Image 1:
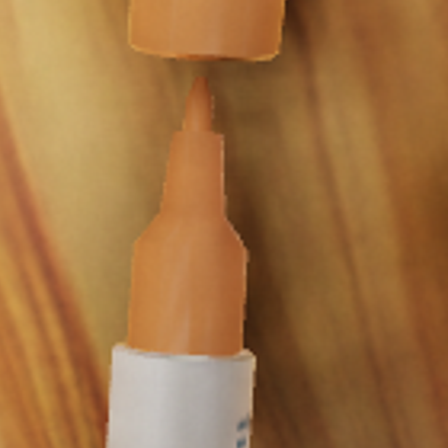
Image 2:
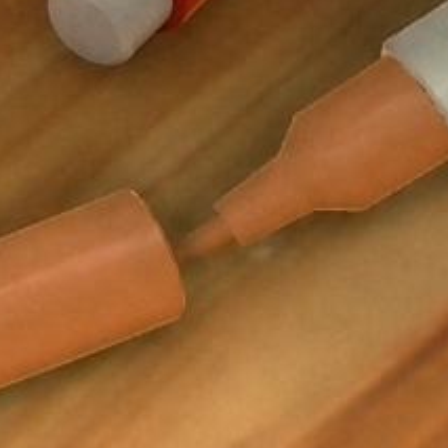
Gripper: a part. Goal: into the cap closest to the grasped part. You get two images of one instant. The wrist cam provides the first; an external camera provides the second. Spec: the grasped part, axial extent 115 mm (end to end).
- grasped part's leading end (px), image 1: [200, 77]
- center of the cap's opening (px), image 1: [203, 52]
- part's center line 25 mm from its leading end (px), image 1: [183, 358]
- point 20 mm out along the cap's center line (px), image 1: [184, 272]
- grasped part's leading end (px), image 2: [178, 256]
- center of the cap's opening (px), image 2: [153, 253]
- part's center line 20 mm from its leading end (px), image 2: [379, 130]
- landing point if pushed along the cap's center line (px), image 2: [153, 266]
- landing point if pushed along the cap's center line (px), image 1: [203, 49]

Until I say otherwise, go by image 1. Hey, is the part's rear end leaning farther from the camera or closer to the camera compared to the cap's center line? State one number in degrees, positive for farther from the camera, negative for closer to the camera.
-19

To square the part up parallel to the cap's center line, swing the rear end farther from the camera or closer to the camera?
farther

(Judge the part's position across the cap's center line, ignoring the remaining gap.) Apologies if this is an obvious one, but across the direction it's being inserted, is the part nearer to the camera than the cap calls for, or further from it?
further

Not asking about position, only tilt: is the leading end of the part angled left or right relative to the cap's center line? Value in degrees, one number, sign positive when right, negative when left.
-1

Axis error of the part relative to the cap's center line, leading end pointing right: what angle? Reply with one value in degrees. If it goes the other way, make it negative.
-1
